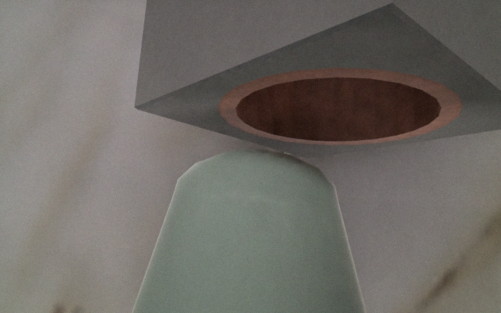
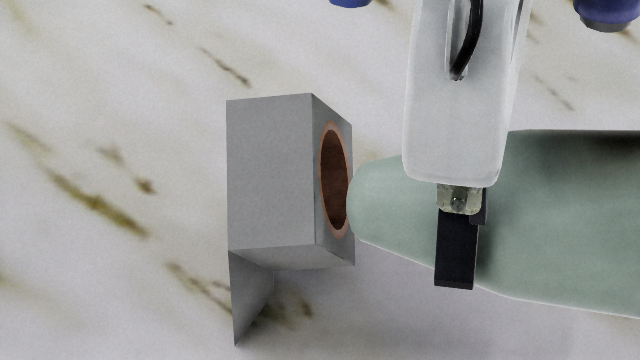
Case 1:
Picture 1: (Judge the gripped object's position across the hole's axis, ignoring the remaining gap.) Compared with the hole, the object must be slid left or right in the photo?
Right
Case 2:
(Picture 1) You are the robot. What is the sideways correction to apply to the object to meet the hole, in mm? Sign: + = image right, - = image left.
+16.4 mm
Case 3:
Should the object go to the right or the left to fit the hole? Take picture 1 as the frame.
It should go to the right.
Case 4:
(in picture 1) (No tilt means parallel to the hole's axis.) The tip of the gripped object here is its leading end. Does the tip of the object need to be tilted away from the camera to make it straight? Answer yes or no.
yes
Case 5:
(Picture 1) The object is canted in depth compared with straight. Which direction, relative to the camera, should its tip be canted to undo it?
Away from the camera
